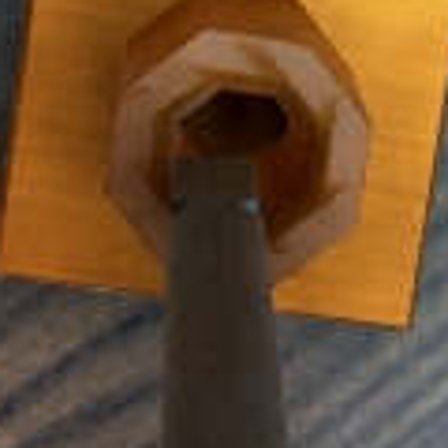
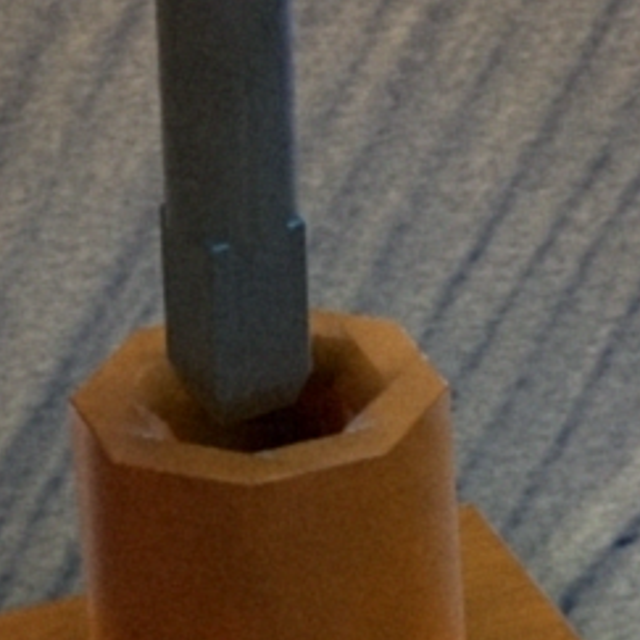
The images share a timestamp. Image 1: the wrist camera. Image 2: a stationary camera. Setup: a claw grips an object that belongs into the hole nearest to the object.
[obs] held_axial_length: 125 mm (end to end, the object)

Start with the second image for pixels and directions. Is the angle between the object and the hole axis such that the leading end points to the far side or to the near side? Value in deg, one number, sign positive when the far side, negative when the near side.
+3

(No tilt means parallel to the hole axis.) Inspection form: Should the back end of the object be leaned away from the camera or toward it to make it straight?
The back end should be leaned 3° away from the camera.

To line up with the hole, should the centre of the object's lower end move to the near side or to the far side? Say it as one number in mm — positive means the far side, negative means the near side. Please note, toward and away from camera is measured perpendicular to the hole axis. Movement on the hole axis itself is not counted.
+3

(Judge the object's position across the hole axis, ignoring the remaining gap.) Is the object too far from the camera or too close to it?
Too close to the camera, by 3 mm.
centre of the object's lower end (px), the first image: (213, 184)
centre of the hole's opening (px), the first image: (238, 160)
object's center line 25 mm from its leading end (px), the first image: (217, 278)
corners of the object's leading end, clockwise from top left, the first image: (178, 152), (247, 150), (249, 216), (180, 219)
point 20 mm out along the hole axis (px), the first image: (244, 216)
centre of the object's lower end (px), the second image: (240, 398)
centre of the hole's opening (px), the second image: (258, 390)
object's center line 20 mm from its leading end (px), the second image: (230, 163)
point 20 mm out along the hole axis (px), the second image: (239, 148)
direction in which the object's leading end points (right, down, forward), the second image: [0.04, 0.83, 0.56]
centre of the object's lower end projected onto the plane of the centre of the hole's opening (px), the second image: (241, 411)
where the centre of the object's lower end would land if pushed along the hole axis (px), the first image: (213, 182)

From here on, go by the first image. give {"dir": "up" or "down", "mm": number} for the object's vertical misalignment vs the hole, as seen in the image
{"dir": "down", "mm": 2}

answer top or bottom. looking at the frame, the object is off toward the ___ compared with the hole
bottom
